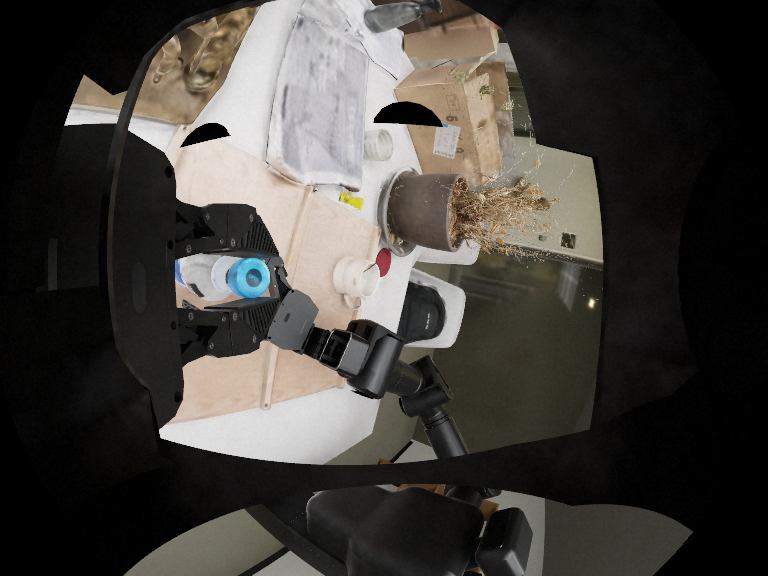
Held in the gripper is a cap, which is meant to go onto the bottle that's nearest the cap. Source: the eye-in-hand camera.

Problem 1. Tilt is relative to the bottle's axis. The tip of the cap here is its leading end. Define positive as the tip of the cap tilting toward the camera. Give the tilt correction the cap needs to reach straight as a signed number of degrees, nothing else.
10

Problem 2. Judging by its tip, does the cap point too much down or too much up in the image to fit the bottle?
down

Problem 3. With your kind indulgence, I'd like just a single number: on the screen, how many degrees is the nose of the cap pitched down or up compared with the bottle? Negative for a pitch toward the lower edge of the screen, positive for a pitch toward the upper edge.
-8°

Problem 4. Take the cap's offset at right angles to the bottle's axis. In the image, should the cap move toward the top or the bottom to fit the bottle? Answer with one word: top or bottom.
bottom

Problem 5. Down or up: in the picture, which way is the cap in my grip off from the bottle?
up

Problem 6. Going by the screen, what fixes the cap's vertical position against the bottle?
Bring it lower
